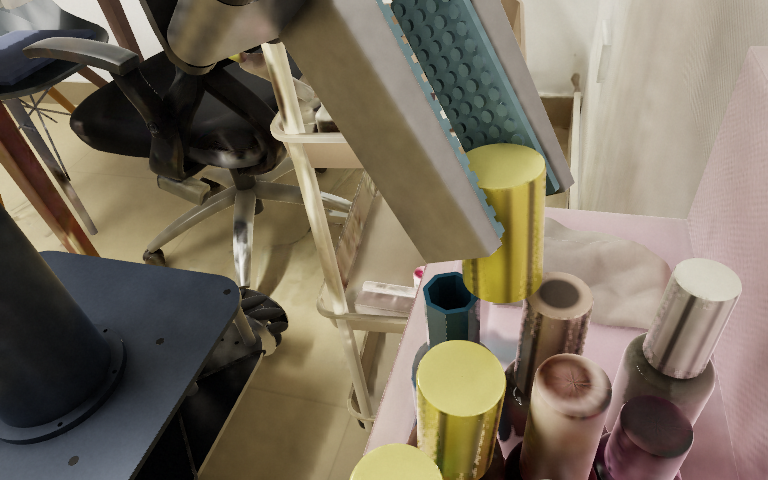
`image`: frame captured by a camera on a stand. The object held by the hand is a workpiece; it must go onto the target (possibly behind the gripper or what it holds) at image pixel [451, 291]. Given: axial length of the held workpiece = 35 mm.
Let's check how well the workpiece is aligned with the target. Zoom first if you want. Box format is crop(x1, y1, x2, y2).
crop(350, 100, 660, 410)
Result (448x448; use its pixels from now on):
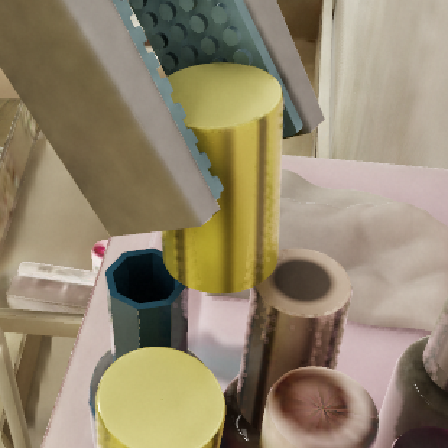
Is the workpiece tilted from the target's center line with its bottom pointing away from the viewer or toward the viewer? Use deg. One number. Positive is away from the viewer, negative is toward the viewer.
-4
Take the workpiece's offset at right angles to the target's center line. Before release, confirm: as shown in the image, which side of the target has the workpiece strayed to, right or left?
Right
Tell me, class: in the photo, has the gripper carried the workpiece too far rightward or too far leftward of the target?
It has carried it too far rightward.
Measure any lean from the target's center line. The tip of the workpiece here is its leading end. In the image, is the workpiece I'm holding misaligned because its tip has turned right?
Yes
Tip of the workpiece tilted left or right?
Right
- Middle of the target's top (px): [146, 277]
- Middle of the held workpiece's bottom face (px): [219, 255]
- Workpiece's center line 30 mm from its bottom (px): [216, 119]
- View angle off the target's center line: 42°
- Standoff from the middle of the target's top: 5.8 mm
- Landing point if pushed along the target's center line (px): [218, 276]
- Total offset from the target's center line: 13.8 mm
